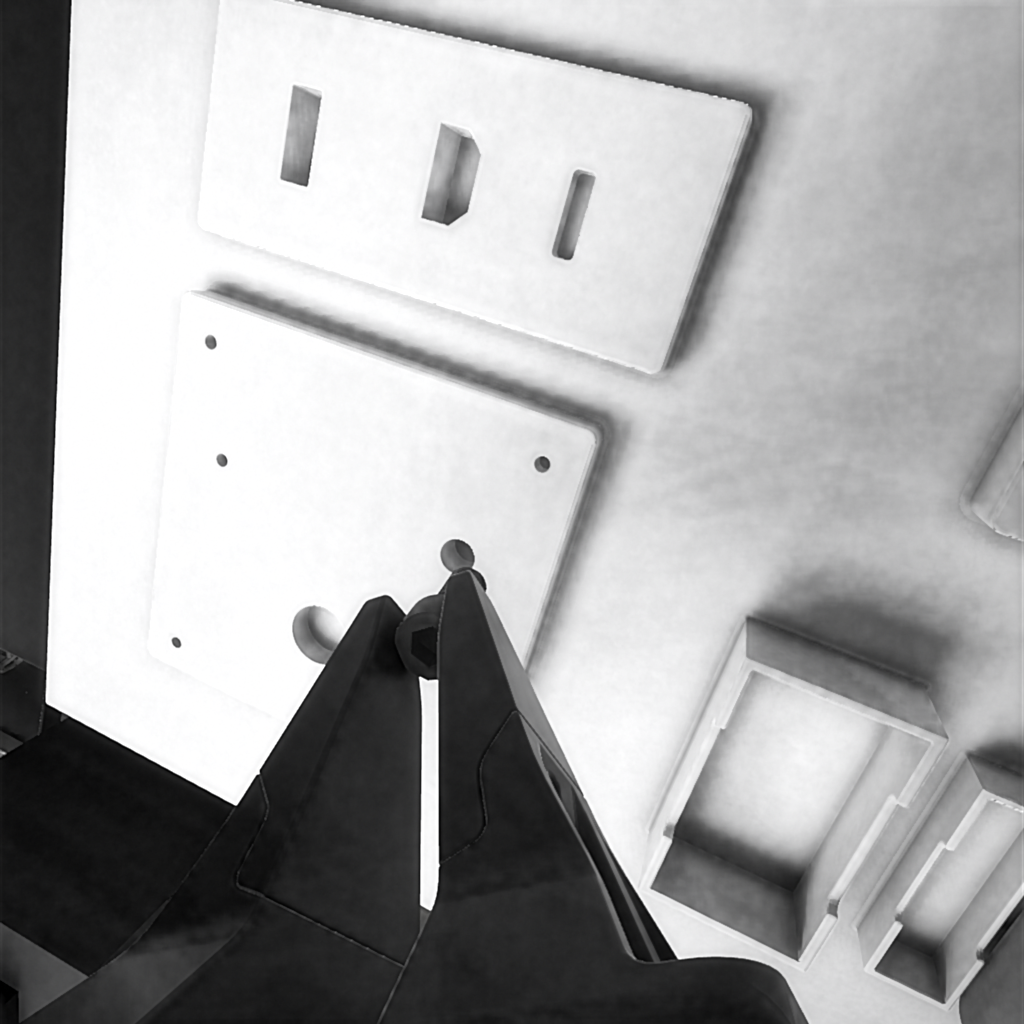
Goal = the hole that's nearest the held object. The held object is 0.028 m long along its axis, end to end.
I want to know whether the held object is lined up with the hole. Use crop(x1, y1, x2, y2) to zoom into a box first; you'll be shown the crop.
crop(340, 420, 620, 700)
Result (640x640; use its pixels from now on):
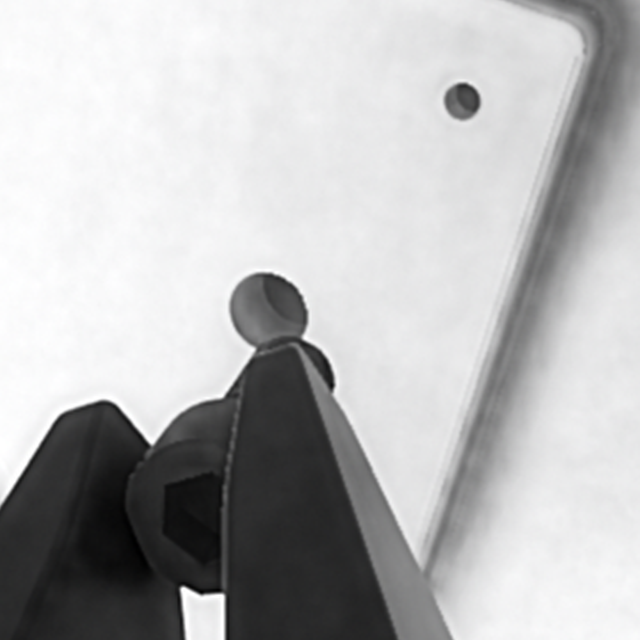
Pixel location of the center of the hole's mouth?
[268, 312]
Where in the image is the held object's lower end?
[291, 377]
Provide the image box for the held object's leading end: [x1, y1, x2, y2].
[246, 333, 336, 419]
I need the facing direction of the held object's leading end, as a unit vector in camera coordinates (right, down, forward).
[0.15, -0.26, 0.95]
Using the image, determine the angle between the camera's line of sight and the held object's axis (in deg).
25°
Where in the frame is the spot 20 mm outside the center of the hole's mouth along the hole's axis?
[185, 380]
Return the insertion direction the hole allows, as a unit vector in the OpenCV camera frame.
[0.32, -0.26, 0.91]
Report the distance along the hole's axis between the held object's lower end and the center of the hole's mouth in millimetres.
22.4 mm
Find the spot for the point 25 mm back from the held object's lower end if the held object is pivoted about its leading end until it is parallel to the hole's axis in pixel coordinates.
[166, 495]
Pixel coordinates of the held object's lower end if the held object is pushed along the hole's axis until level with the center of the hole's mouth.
[373, 299]
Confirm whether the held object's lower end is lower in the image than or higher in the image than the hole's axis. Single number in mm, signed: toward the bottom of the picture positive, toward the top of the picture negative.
-2.8
